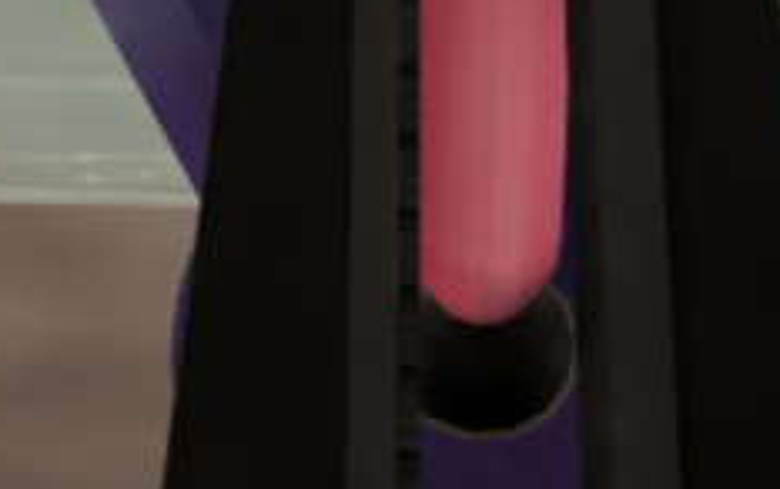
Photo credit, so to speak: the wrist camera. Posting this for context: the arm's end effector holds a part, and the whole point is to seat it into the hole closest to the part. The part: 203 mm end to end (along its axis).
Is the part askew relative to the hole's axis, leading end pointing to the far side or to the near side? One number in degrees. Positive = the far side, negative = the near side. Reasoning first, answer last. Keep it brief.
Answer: If it were straight, the part would be seen about 22° from end-on
It's seen about 32° from end-on
Its rear end leans 32 - 22 = 10° to the far side, so its leading end points to the near side
=> -10
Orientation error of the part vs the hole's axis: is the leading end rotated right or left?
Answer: right
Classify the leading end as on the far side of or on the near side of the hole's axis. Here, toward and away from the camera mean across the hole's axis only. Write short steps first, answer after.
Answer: Leading end at (482, 279), hole at (480, 345)
Gap along the axis ≈ 2.0 mm
Pushed straight in, it lands at (481, 291)
Its miss has a component of 53.6 px to the far side
Scale that way ≈ 14.23 px/mm
Offset = 53.6 / 14.23 = 3.8 mm
=> far side
